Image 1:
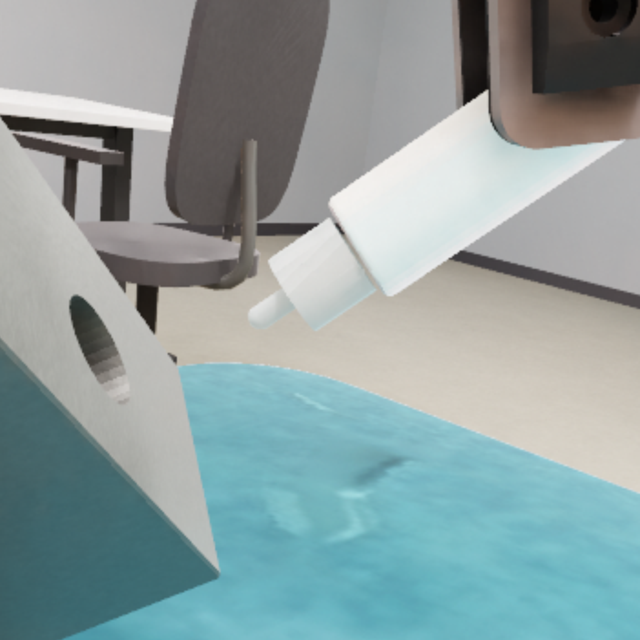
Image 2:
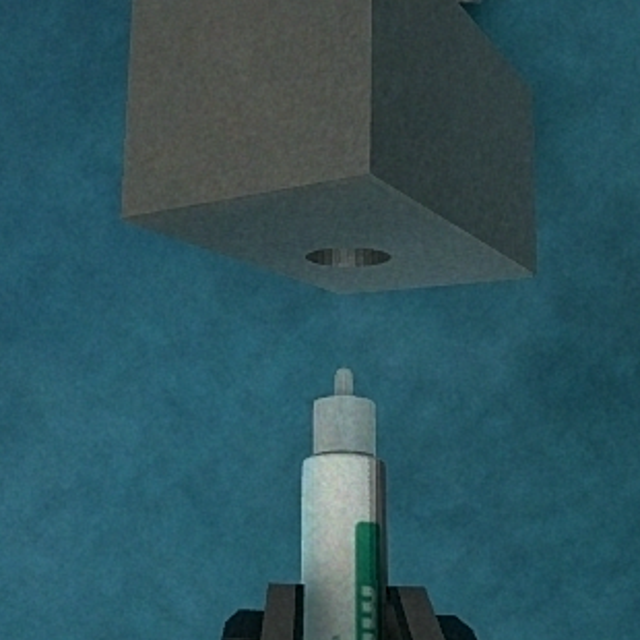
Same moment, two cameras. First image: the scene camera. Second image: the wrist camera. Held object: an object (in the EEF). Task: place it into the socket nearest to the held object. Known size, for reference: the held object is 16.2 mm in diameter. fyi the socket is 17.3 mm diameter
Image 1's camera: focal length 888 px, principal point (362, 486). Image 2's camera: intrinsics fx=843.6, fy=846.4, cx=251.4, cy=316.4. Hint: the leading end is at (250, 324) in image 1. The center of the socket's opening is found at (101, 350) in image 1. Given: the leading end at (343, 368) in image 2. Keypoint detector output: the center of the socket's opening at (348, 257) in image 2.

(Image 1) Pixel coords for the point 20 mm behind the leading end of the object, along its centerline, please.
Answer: (363, 247)

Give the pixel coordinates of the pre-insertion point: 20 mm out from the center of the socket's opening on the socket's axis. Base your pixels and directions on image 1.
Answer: (225, 299)

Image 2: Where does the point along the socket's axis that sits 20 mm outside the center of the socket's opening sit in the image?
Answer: (346, 356)

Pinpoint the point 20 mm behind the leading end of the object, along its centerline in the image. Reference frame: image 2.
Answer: (344, 466)

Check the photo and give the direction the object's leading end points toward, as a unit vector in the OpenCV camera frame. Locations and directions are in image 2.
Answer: [0.03, -0.94, 0.35]

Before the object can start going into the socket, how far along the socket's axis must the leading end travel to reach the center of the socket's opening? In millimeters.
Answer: 22 mm

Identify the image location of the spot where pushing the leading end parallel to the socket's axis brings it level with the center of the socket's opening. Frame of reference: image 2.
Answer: (345, 262)

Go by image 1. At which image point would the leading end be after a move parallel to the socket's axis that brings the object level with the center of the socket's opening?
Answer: (115, 379)

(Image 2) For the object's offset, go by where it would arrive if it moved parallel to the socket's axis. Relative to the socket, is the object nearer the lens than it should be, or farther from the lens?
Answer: Farther

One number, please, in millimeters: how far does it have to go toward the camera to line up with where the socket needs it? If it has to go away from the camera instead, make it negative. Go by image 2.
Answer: +5 mm

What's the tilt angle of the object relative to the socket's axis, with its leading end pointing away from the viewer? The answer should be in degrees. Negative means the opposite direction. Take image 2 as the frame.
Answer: +12

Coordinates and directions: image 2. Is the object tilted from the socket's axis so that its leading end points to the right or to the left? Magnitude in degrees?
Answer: 1° left

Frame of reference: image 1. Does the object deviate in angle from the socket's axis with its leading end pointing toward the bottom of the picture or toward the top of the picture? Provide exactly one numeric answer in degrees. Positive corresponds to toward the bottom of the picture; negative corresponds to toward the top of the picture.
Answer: +11

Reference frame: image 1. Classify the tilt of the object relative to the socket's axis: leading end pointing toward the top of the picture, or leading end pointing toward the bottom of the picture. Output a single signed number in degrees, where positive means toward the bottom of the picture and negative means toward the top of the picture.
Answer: +11
